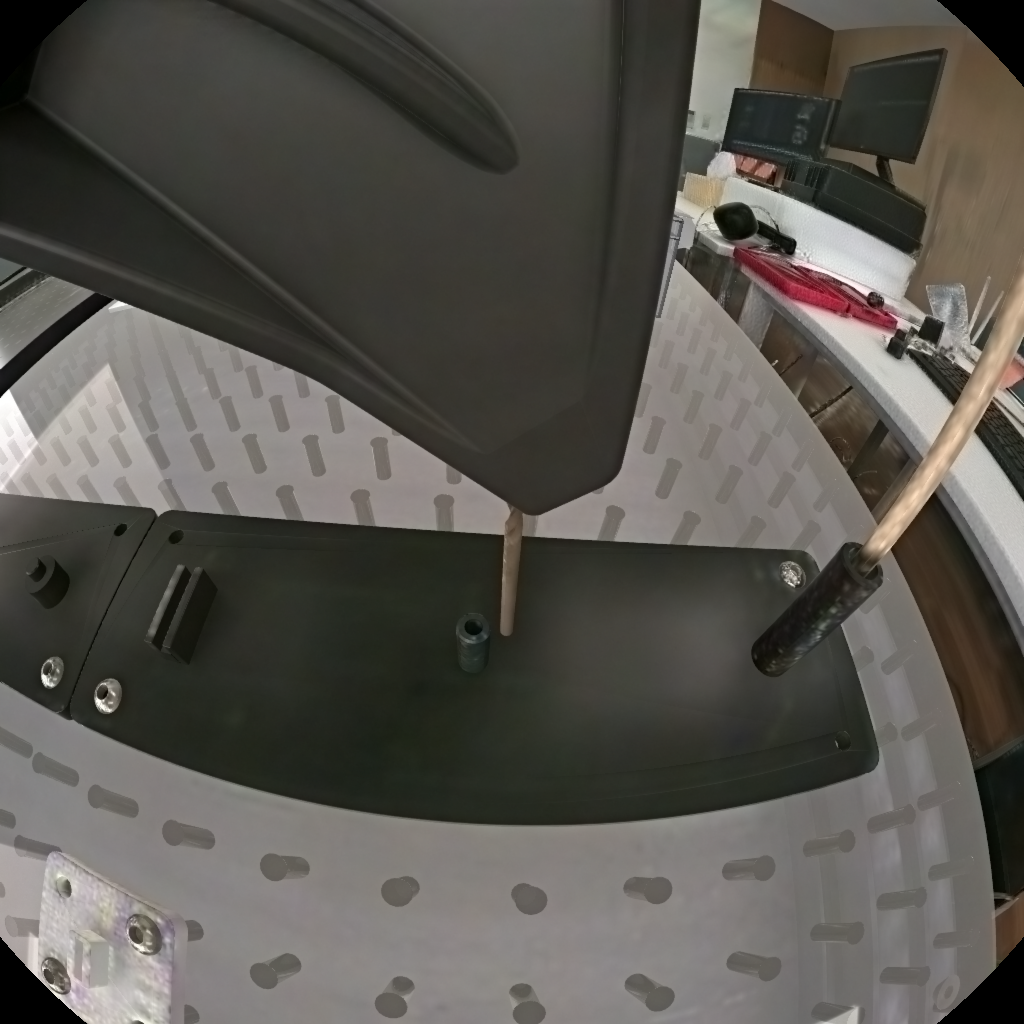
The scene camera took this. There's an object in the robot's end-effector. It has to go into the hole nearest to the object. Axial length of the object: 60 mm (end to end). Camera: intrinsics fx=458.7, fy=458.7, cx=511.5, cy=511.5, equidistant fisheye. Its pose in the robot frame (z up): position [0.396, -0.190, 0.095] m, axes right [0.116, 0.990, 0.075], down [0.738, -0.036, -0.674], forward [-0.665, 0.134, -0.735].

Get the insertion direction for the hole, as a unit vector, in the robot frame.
[0.00, 0.00, -1.00]

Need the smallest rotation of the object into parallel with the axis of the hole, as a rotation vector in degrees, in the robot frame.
[-2, -2, 0]

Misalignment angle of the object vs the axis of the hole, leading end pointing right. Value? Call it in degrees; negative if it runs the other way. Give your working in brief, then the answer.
Leading end at [506, 630]
30 mm back along its center line: [513, 529]
If it were straight, that would be at [521, 523]
The difference has a component of 8.0 px left
At about 7.73 px/mm, that's 8.0 / 7.73 = 1.0 mm
Its upper end leans asin(1.0 / 30) = 2° that way, so its leading end points right
Answer: 2

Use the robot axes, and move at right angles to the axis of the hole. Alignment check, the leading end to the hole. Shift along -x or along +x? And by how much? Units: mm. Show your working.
Move right ≈ -6.0 mm, along [0.16, 0.99, 0.00]
Move to the far side ≈ 0.4 mm, along [-0.99, 0.16, 0.00]
x: -6.0 × 0.16 + 0.4 × -0.99 = -1.4 mm
Answer: -x, 1.4 mm

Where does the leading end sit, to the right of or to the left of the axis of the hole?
right

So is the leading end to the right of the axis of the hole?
yes

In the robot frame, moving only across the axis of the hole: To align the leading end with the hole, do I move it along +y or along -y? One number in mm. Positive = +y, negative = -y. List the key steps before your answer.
Move right ≈ -6.0 mm, along [0.16, 0.99, 0.00]
Move to the far side ≈ 0.4 mm, along [-0.99, 0.16, 0.00]
y: -6.0 × 0.99 + 0.4 × 0.16 = -5.9 mm
Answer: -5.9

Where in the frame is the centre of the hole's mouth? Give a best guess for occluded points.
[473, 627]

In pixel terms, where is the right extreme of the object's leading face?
[512, 631]

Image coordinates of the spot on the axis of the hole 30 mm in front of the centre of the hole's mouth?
[475, 518]

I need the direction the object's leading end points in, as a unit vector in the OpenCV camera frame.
[-0.04, 0.65, 0.76]

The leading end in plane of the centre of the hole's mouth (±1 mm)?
yes

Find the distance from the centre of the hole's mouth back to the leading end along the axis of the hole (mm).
0.3 mm

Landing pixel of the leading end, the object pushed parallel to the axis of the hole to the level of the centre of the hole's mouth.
[506, 631]
